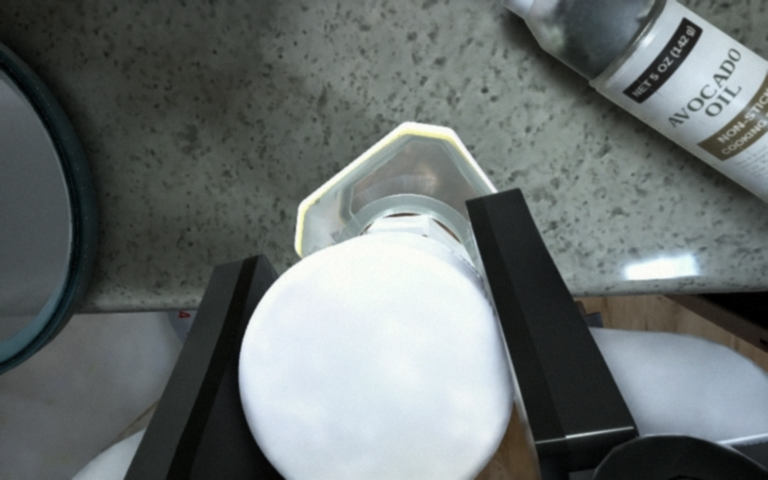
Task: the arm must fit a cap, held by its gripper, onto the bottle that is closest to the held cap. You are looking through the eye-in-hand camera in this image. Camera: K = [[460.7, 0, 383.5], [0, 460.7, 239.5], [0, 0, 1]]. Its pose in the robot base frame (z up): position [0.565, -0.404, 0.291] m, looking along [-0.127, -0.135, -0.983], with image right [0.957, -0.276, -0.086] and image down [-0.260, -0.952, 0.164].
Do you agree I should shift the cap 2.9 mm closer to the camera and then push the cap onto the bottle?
No. Swing the cap's tail end 4 deg right and 7 deg farther from the camera, pivoting on its leading end. Then make that move, and push it straight on.

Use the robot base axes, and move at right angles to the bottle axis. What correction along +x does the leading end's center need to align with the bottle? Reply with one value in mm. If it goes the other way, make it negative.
1.7

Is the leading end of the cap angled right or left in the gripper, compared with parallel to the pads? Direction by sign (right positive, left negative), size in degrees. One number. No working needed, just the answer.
-1

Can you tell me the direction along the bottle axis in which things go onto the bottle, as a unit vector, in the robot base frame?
[0.00, 0.00, -1.00]

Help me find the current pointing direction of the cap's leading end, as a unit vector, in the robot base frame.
[0.02, -0.15, -0.99]

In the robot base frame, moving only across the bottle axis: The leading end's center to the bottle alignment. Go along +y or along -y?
+y

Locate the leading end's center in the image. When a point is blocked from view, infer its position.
(393, 334)

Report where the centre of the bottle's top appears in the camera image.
(402, 299)

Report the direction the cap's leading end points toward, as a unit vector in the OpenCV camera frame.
[0.14, -0.03, 0.99]

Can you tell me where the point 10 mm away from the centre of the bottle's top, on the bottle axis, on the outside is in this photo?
(399, 318)

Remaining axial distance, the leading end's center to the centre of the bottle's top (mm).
9.0 mm

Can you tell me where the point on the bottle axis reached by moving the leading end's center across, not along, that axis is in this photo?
(400, 316)

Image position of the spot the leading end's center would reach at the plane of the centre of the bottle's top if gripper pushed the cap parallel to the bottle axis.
(397, 315)
